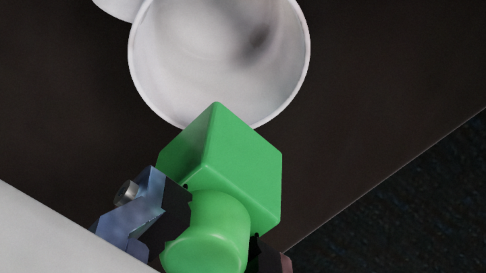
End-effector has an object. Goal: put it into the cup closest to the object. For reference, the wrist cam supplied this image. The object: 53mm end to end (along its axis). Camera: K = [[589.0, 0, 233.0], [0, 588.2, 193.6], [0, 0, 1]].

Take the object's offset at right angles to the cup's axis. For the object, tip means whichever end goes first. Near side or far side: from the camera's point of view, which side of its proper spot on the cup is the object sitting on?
Far side
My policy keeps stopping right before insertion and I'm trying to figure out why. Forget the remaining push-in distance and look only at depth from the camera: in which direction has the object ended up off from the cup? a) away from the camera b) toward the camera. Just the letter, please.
a
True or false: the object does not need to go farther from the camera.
True
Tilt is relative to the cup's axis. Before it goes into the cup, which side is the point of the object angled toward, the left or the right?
It's angled toward the right.
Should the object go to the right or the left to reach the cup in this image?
The right
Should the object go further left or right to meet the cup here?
right
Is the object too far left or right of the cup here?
left
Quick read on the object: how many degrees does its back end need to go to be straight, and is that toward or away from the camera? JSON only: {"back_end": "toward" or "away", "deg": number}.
{"back_end": "toward", "deg": 4}
